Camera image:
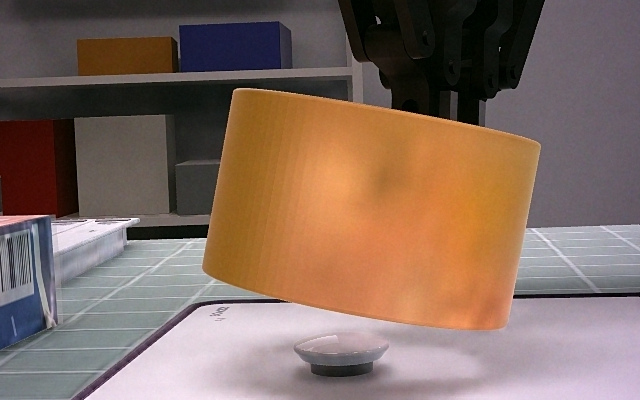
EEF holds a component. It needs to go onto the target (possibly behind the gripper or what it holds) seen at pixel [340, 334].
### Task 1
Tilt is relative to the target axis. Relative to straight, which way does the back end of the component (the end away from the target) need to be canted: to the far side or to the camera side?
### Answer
Camera side
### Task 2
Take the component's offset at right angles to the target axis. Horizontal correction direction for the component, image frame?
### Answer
left
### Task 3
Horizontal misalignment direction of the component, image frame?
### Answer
right
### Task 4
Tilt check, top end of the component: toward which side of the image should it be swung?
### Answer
Left
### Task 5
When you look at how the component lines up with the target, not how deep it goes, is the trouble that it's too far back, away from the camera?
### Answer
Yes
